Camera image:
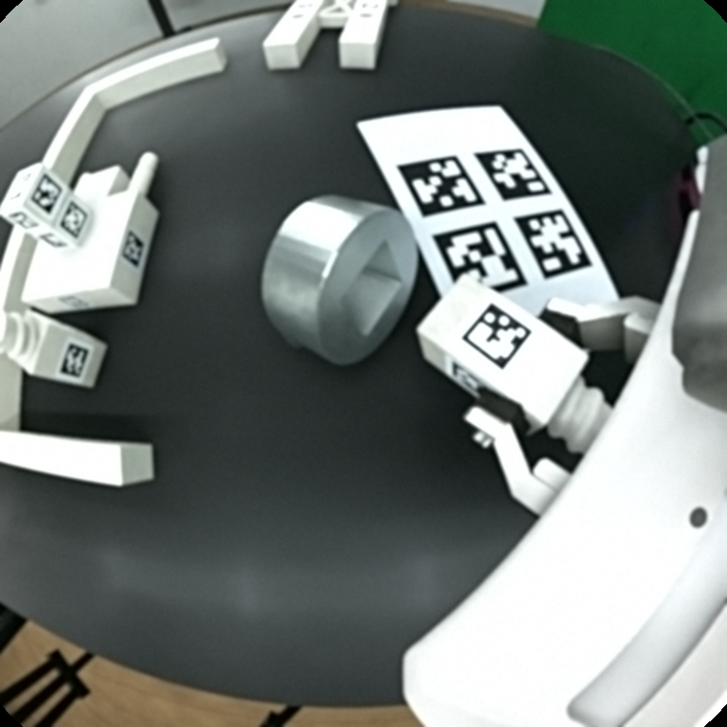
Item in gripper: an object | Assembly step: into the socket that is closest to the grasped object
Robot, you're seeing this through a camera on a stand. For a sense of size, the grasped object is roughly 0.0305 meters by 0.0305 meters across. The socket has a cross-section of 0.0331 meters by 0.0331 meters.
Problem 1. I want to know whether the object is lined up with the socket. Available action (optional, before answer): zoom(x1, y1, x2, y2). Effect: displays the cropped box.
zoom(280, 110, 720, 550)
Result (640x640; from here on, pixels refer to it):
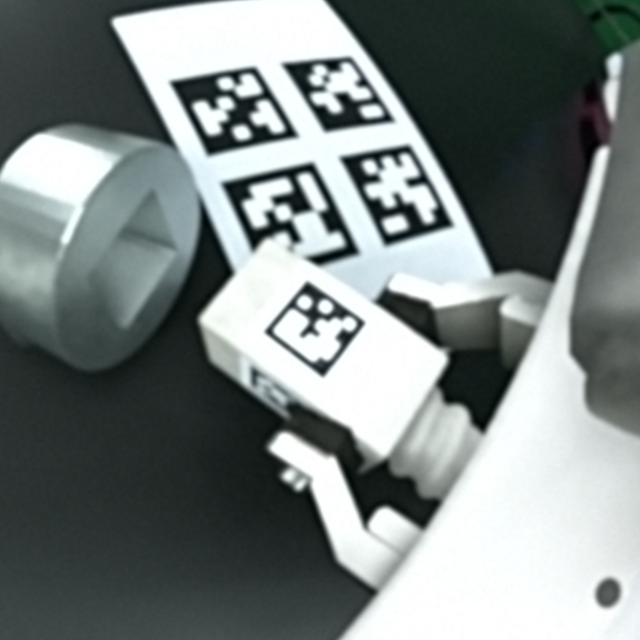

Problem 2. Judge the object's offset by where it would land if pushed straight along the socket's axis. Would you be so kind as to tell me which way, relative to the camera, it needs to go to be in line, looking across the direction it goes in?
Toward the camera

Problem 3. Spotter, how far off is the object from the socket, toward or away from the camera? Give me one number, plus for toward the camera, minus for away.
-8.4 mm

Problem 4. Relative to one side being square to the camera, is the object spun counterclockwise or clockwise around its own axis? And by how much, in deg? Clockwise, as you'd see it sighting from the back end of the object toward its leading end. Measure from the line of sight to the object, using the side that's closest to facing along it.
Clockwise, 20°

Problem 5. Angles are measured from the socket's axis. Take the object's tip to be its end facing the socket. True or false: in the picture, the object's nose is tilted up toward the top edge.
True

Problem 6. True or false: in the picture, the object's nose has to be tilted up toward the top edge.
False
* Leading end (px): [237, 301]
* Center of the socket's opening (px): [137, 262]
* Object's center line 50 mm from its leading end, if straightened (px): [400, 380]
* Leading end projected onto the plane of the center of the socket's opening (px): [151, 264]
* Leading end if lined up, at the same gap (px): [227, 301]
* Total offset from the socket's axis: 8.5 mm
